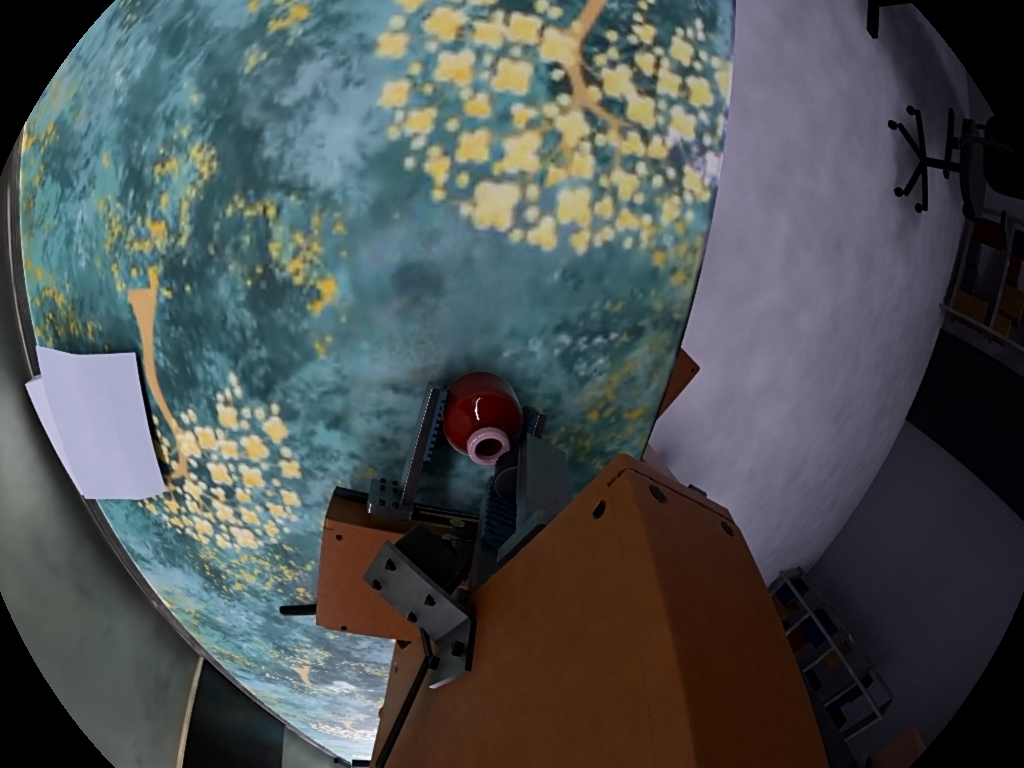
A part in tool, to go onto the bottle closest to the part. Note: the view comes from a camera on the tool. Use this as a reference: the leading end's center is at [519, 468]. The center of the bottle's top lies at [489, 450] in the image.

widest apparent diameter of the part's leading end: 50 px
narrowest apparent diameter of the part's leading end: 38 px
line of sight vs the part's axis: 40°
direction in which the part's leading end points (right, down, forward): [0.08, -0.45, 0.89]
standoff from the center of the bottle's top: 7.5 mm
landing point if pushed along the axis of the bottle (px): [516, 460]
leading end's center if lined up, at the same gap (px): [491, 459]

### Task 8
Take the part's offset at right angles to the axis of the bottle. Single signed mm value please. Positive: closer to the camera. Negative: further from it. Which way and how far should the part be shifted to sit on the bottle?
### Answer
10.9

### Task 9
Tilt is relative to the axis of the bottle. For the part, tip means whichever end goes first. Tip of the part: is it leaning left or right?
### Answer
Right.

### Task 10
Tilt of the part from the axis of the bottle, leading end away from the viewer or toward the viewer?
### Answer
away

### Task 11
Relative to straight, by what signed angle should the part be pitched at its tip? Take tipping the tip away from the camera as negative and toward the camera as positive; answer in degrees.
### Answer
+4°
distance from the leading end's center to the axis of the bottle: 16.6 mm
